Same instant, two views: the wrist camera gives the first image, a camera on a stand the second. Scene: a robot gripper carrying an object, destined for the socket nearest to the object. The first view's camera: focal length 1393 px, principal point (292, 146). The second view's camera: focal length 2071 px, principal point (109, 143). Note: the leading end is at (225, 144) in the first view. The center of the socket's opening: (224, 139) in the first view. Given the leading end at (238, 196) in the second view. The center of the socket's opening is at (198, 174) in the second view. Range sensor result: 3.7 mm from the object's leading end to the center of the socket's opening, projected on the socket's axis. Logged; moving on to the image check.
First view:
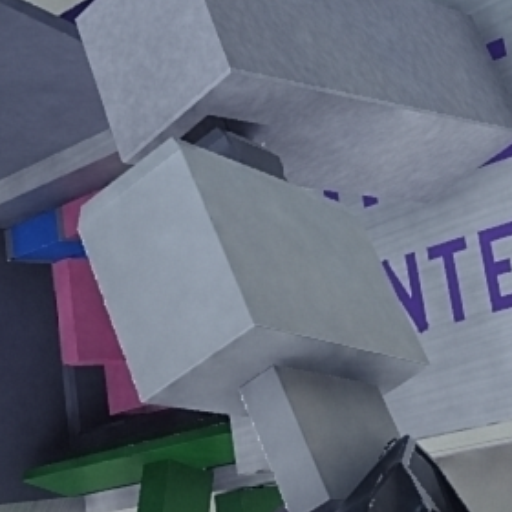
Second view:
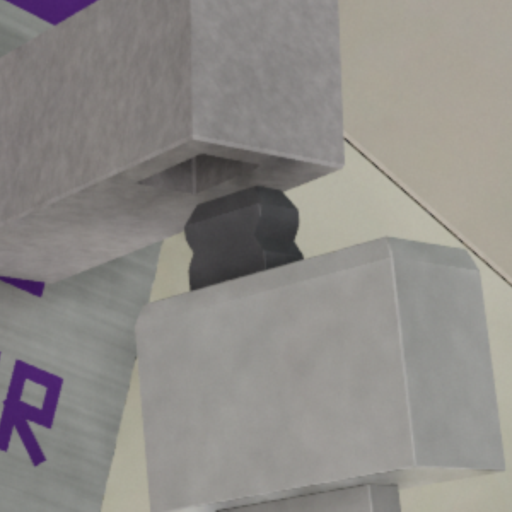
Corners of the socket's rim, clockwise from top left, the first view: (164, 150), (207, 114), (282, 127), (239, 161)
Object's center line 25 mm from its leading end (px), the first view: (289, 288)
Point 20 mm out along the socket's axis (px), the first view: (266, 254)
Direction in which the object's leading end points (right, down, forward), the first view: [-0.38, -0.80, 0.47]
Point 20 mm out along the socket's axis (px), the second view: (200, 318)
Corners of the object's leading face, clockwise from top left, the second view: (188, 204), (256, 182), (289, 188), (221, 209)
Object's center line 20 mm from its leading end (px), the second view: (253, 343)
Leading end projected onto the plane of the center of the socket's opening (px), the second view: (238, 170)
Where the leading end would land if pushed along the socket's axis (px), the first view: (217, 123)
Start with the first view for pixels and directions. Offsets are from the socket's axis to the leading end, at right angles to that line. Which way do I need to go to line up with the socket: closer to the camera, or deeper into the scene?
Deeper into the scene.
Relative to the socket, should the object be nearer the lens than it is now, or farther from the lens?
Farther
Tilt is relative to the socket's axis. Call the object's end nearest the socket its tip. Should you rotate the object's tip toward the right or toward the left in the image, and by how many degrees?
Toward the right, 3°
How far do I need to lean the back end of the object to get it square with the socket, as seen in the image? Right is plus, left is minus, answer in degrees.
-3°
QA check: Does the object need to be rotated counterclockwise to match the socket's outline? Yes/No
Yes
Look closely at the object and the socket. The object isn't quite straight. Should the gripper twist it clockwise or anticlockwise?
anticlockwise
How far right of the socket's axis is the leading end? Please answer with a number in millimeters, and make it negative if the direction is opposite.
-0.1
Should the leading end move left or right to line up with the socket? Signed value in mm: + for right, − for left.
+0.1
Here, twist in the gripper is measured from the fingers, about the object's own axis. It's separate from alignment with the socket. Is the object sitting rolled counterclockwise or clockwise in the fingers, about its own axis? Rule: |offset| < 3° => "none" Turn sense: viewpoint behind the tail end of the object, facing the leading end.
none
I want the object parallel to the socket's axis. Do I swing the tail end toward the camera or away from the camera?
Away
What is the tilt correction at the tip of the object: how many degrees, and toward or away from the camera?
3° toward the camera
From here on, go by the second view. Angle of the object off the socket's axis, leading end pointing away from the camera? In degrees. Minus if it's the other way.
-2
